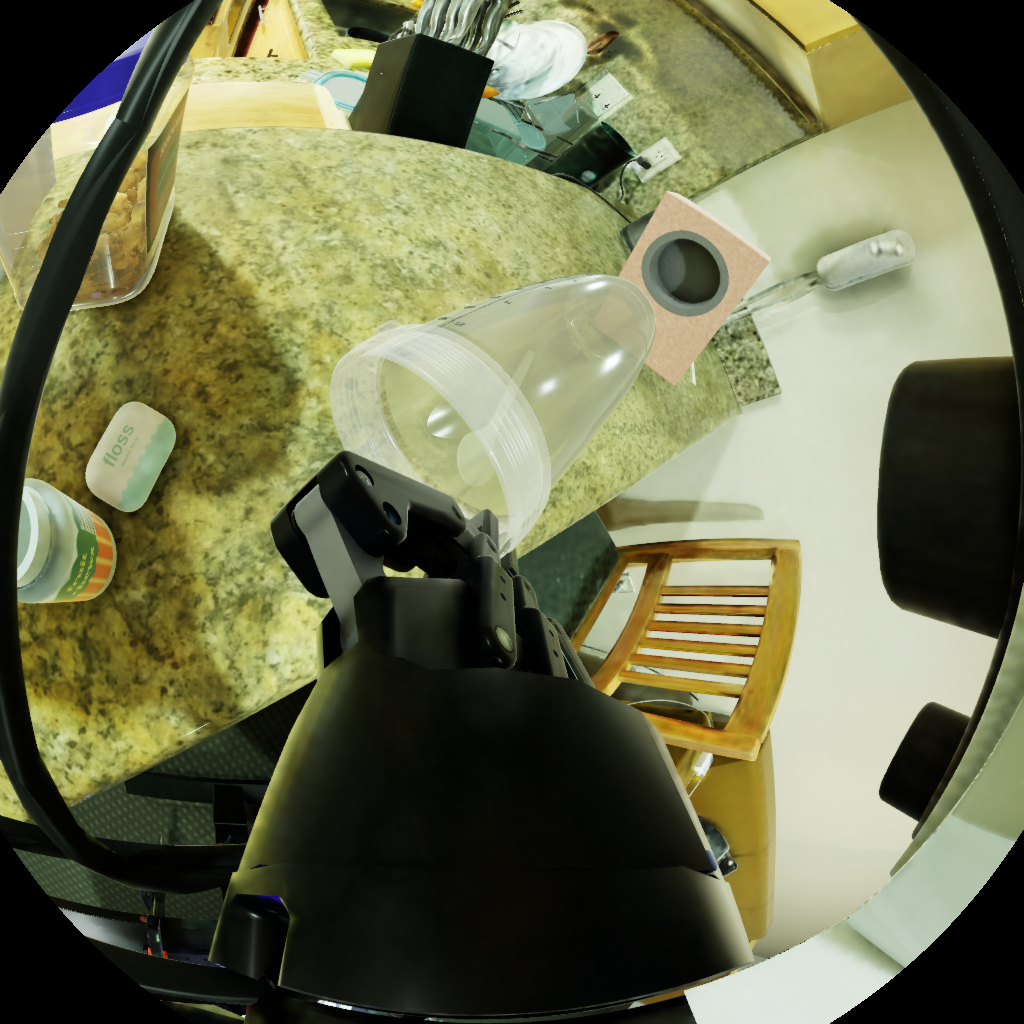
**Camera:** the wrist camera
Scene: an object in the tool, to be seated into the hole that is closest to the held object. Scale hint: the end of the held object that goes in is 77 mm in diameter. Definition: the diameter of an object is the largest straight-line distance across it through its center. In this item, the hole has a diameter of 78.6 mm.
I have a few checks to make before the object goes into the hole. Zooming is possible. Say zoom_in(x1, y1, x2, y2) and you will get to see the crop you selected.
zoom_in(240, 130, 750, 640)
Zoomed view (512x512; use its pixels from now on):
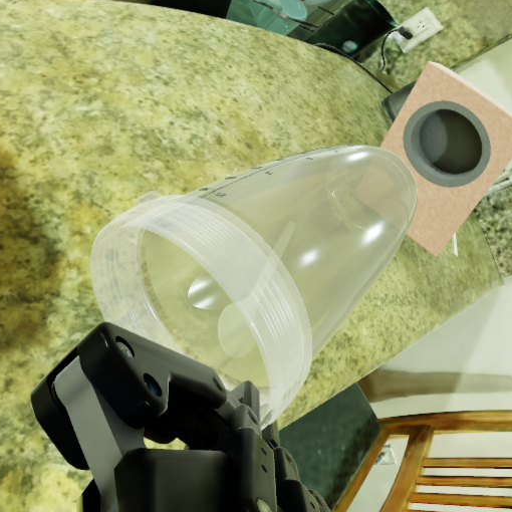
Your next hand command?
Tilt the object's rear end 2° up in the image, pivoting on its leading end. Move the object 6 mm right and 8 mm up in the image. Then slide it straight in.
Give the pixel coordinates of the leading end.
x=374, y=189
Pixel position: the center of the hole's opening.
x=445, y=144
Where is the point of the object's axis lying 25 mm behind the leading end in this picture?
x=358, y=200
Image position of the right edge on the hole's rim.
x=481, y=154
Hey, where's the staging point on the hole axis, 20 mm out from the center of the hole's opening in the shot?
x=441, y=146
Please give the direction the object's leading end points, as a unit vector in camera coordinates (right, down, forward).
[0.58, -0.61, 0.54]
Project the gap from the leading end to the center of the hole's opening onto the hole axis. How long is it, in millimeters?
Can't tell exactly from this far: roughly 154 to 203 mm. A closer look would help.
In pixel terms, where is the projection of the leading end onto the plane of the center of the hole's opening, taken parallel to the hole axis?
x=439, y=150
